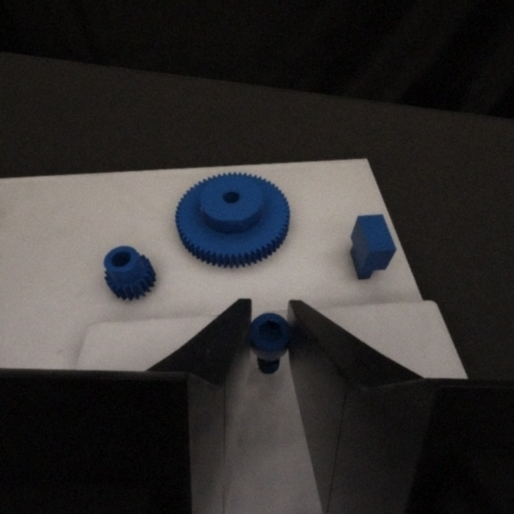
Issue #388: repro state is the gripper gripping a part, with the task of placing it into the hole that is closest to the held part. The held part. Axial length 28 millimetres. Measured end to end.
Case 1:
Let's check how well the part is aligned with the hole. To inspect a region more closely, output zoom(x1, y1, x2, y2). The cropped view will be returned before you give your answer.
zoom(230, 320, 330, 420)
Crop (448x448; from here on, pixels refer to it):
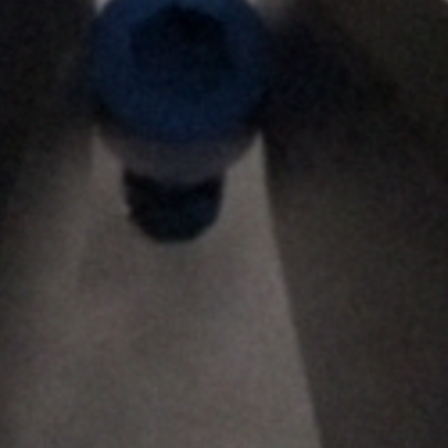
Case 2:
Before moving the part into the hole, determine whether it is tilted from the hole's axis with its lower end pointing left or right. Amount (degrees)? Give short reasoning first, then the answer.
Lower end at (173, 192)
20 mm back along its center line: (177, 98)
If it were straight, that would be at (178, 103)
The difference has a component of 0.9 px left
At about 14.0 px/mm, that's 0.9 / 14.0 = 0.1 mm
Its back end leans asin(0.1 / 20) = 0° that way
=> 0°
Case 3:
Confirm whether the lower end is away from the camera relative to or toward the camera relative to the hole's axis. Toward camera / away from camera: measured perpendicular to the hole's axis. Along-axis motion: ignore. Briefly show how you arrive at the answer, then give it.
Lower end at (173, 192), hole at (169, 191)
Gap along the axis ≈ 8.2 mm
Pushed straight in, it lands at (171, 223)
Its miss has a component of 31.6 px toward the camera
Scale that way ≈ 11.49 px/mm
Offset = 31.6 / 11.49 = 2.8 mm
=> toward
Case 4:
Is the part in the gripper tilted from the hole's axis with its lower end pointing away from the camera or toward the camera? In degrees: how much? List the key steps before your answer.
Lower end at (173, 192)
20 mm back along its center line: (177, 98)
If it were straight, that would be at (178, 103)
The difference has a component of 4.2 px away from the camera
At about 13.45 px/mm, that's 4.2 / 13.45 = 0.3 mm
Its back end leans asin(0.3 / 20) = 1° that way, so its lower end points toward the camera
=> 1° toward
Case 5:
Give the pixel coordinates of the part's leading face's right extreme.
(223, 196)
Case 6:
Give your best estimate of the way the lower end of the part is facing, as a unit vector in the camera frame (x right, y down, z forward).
[0.01, 0.59, 0.81]
